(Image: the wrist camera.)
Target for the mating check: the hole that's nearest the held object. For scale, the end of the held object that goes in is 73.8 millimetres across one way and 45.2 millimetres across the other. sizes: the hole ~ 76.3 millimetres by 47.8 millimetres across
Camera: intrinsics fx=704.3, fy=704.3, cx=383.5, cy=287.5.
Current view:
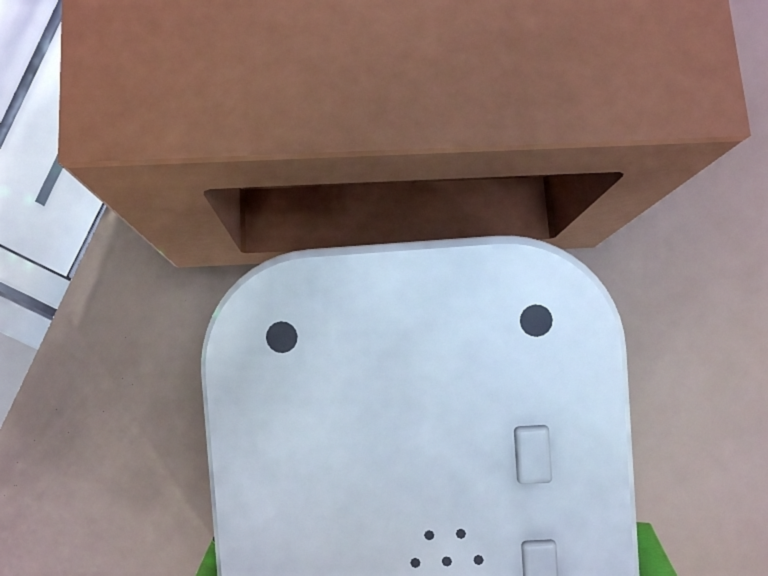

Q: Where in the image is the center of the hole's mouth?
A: (407, 218)

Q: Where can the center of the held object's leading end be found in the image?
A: (404, 244)

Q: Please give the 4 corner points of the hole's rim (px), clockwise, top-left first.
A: (200, 189), (628, 171), (553, 238), (241, 253)

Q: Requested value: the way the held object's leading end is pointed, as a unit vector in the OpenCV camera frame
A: [-0.07, -1.00, -0.04]

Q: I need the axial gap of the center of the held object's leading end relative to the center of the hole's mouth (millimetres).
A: 6.6 mm

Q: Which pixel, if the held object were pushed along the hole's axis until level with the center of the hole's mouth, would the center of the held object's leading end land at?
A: (402, 213)

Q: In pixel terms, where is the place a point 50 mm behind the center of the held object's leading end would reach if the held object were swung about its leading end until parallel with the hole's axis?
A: (421, 499)

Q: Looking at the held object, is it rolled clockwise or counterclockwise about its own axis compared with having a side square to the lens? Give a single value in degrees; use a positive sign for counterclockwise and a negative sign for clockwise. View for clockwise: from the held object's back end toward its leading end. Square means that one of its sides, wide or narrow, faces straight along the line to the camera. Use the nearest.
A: 1

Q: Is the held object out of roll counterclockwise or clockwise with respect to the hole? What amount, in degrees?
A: counterclockwise, 7°

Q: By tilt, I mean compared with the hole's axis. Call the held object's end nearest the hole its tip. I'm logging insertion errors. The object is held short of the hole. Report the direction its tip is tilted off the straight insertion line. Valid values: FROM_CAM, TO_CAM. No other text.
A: TO_CAM

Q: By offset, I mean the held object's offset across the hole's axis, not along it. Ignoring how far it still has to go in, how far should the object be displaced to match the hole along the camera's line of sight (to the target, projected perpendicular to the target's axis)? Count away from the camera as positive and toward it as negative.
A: +3.6 mm

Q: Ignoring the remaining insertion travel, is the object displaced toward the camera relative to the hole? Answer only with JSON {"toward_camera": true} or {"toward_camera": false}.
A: {"toward_camera": true}
